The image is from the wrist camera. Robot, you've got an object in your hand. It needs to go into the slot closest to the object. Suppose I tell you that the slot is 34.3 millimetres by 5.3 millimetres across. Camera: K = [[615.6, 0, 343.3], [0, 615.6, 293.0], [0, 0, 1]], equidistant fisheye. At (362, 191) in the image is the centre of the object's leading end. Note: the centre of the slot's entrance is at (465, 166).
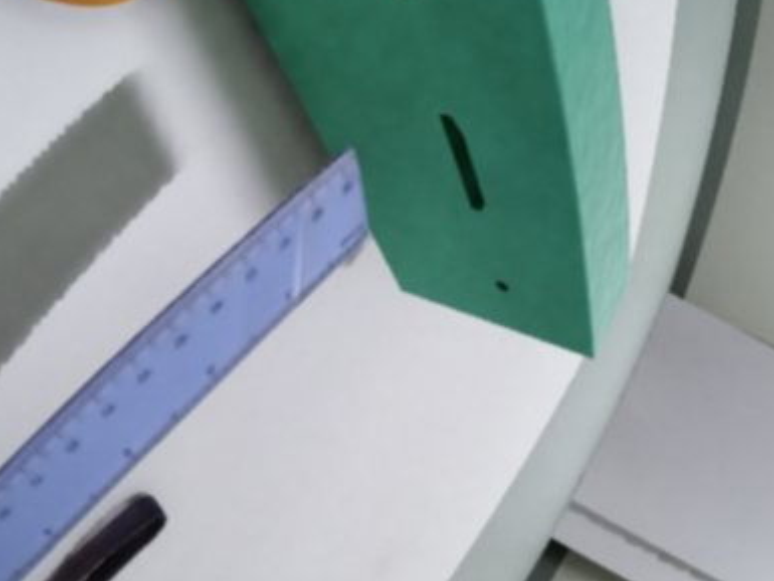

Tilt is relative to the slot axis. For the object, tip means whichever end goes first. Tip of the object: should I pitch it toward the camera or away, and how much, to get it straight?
Toward, 2°

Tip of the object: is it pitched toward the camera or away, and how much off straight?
Away, 2°

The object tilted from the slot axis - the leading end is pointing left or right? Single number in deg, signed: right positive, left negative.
9

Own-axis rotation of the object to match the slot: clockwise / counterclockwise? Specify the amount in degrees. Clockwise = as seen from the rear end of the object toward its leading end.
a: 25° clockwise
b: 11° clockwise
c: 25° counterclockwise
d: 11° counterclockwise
d

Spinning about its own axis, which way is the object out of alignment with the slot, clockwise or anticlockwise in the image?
It's out clockwise.
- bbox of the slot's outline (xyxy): [440, 114, 484, 210]
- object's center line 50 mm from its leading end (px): (209, 334)
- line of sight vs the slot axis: 55°
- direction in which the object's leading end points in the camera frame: [0.66, -0.66, 0.36]
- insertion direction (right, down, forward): [0.55, -0.77, 0.33]
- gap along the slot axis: 23.9 mm
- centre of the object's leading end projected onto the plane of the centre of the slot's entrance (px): (413, 127)
